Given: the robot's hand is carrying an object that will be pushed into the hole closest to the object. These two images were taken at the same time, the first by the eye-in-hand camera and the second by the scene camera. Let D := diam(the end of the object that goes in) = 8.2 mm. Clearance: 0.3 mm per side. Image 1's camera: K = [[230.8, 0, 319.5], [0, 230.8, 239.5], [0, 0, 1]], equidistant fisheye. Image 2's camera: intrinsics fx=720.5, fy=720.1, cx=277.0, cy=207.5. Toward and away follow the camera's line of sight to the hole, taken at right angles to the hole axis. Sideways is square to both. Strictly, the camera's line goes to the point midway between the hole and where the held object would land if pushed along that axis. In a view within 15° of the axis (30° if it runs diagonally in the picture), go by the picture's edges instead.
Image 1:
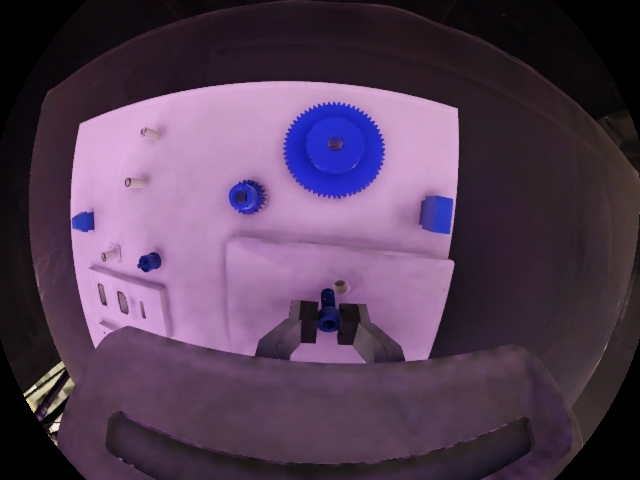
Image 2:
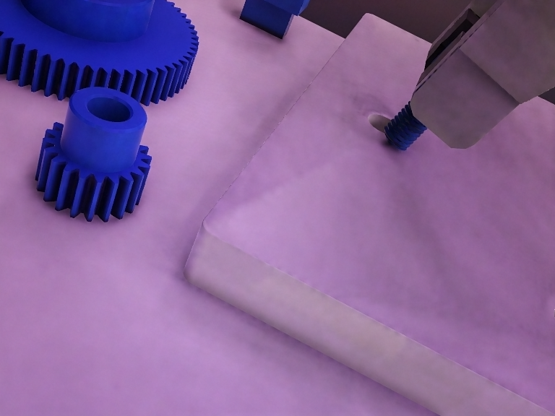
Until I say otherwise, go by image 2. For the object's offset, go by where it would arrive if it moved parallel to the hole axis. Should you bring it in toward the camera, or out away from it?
Out away from it
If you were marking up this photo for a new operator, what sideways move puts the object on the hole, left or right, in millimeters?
Left, 4.4 mm
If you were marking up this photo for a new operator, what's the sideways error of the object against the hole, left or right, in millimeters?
Right, 4.4 mm
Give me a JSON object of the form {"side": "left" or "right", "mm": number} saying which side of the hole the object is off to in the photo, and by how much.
{"side": "right", "mm": 4.4}
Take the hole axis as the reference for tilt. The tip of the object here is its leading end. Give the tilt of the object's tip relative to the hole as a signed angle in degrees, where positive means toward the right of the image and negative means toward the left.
-15°
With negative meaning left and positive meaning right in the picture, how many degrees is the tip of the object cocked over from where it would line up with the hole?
-15°
